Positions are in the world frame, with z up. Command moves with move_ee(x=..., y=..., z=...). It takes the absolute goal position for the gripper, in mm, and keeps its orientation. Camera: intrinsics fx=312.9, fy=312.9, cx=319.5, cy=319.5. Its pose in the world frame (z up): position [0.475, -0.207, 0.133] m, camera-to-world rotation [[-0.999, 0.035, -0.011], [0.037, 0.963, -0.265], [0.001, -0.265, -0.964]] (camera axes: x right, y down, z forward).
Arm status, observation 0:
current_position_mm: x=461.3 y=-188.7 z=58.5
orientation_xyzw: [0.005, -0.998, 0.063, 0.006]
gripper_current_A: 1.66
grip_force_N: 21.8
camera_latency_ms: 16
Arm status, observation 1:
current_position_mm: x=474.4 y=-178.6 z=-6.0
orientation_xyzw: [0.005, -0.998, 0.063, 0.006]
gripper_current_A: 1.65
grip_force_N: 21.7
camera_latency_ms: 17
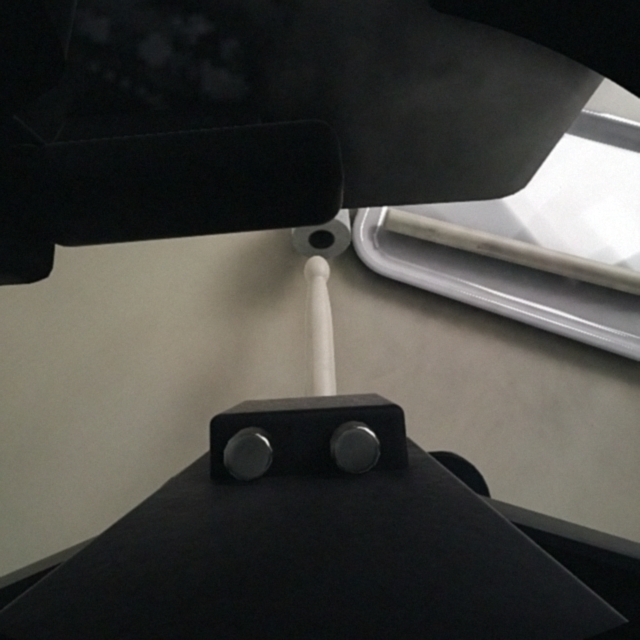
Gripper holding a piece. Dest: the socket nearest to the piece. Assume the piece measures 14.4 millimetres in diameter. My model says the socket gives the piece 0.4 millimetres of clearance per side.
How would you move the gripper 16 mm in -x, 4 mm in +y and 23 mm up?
move_ee(x=458.4, y=-174.6, z=17.0)
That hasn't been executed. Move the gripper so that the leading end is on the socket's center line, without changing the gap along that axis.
move_ee(x=470.8, y=-178.7, z=-5.8)
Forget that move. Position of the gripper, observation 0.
x=461.3 y=-188.7 z=58.5
